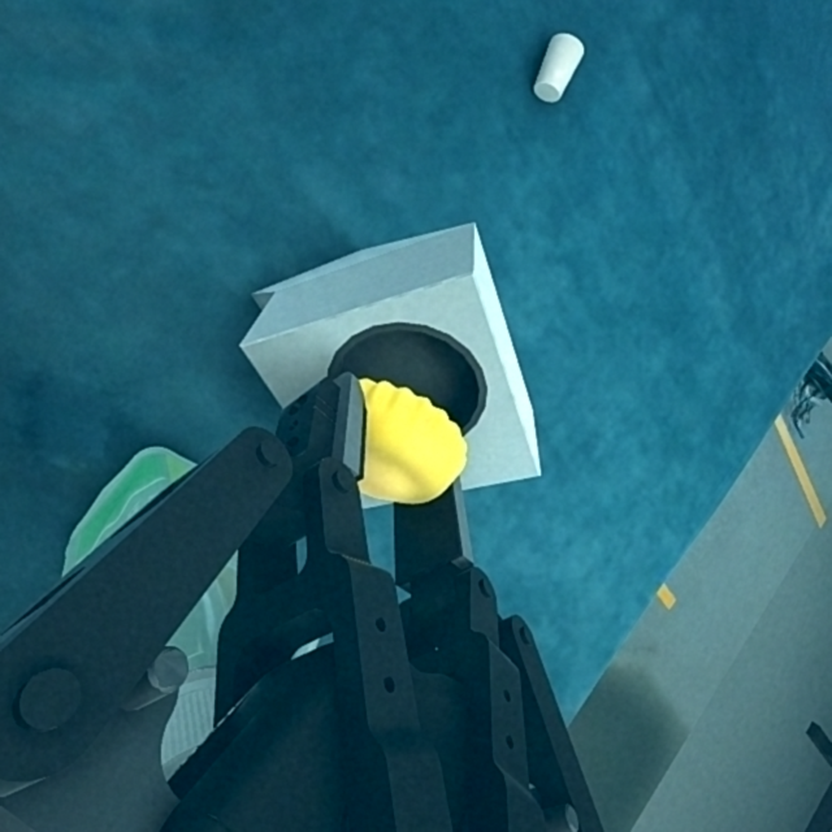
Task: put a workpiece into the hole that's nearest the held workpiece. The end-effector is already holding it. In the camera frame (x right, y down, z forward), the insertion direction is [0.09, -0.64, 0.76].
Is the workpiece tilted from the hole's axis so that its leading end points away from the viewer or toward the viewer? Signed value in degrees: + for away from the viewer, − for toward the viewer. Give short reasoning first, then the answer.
If it were straight, the workpiece would be seen about 41° from end-on
It's seen about 62° from end-on
Its tail end leans 62 - 41 = 21° away from the viewer, so its leading end points toward the viewer
So: -21
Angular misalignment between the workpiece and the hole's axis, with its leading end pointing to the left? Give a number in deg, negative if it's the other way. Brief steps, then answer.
Leading end at (397, 422)
20 mm back along its center line: (371, 479)
If it were straight, that would be at (388, 470)
The difference has a component of 15.6 px to the left
At about 3.56 px/mm, that's 15.6 / 3.56 = 4.4 mm
Its tail end leans asin(4.4 / 20) = 13° that way, so its leading end points to the right
So: -13
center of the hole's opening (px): (406, 393)
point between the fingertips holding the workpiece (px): (381, 451)
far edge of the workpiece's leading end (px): (397, 455)
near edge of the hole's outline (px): (417, 331)
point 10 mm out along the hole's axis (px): (402, 412)
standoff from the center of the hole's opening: 15.0 mm
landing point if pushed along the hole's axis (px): (403, 393)
